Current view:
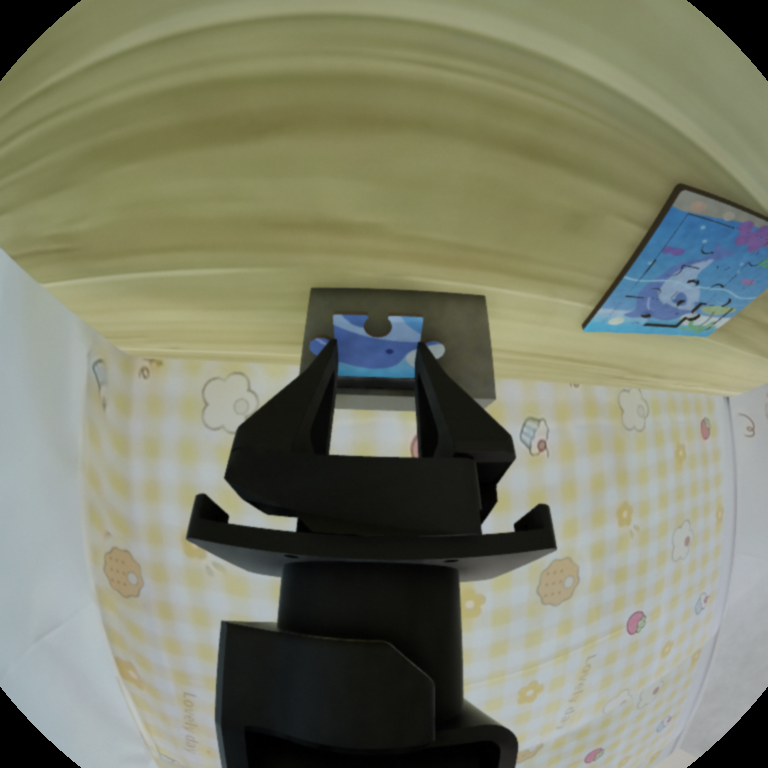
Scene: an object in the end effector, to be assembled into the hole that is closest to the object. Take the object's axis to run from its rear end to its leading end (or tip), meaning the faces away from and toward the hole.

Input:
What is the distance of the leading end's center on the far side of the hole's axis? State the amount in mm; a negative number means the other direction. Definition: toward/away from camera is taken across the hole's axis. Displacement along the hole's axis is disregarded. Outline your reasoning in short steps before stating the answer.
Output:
Leading end at [376, 375], hole at [382, 383]
Gap along the axis ≈ 7.8 mm
Pushed straight in, it lands at [376, 380]
Its miss has a component of 2.9 px further from the camera
Scale that way ≈ 1.75 px/mm
Offset = 2.9 / 1.75 = 1.7 mm
Answer: 1.7
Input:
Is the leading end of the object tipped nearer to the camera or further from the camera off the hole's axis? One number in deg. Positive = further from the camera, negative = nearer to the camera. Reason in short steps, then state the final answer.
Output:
If it were straight, the object would be seen about 20° from end-on
It's seen about 43° from end-on
Its rear end leans 43 - 20 = 23° further from the camera, so its leading end points nearer to the camera
Answer: -23
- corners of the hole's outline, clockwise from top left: [320, 375], [444, 380], [444, 391], [319, 387]
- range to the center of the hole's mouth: 18.2 cm
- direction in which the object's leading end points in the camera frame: [-0.04, 0.67, 0.75]
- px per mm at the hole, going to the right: 1.9
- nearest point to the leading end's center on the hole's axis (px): [383, 378]
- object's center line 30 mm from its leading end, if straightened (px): [377, 352]
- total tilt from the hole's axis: 23°
